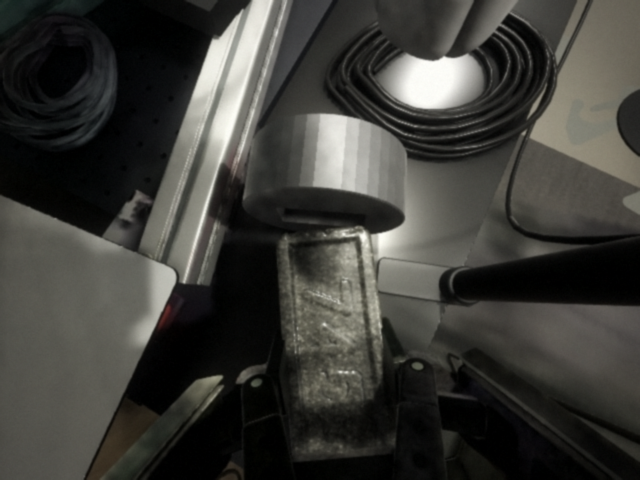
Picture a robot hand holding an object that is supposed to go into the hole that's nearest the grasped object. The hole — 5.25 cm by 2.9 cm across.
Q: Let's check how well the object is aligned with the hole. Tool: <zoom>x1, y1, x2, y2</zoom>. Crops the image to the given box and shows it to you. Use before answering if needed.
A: <zoom>150, 150, 480, 480</zoom>
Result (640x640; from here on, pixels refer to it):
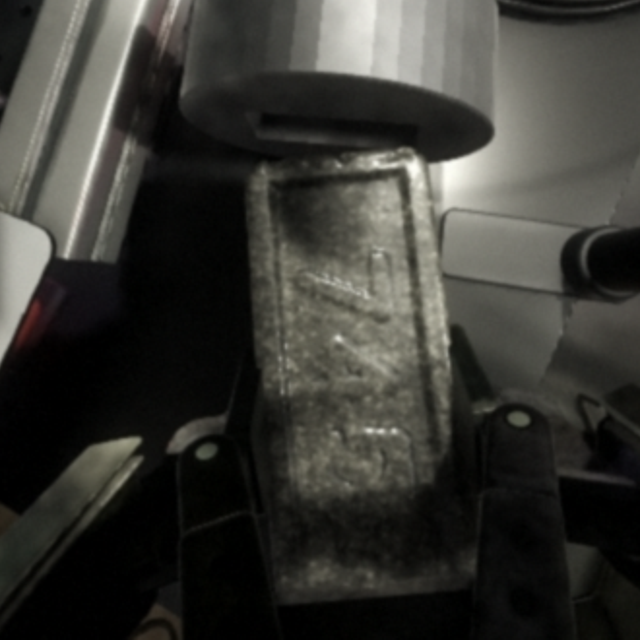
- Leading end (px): x=334, y=160
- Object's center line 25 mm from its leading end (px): x=343, y=244
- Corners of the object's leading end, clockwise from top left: x=251, y=157, x=412, y=139, x=403, y=161, x=267, y=177
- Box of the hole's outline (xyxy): [240, 111, 428, 151]
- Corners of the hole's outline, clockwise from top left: x=240, y=111, x=428, y=125, x=416, y=151, x=258, y=138
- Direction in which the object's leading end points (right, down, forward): [-0.10, -0.97, 0.20]
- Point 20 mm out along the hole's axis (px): x=329, y=197
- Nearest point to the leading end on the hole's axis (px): x=332, y=161
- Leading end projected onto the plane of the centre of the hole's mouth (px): x=336, y=131

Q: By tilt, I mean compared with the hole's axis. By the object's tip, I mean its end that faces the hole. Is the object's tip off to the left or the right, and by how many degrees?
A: The left, 11°

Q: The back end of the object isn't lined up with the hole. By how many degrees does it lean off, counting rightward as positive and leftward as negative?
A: +11°

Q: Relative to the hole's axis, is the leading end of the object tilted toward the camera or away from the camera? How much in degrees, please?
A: 0°

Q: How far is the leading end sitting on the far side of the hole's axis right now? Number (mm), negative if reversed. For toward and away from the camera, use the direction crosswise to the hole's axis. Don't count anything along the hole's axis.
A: -2

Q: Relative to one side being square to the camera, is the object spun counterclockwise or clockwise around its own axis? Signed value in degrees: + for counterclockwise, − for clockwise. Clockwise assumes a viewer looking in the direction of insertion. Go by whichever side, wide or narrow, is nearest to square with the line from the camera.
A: 1
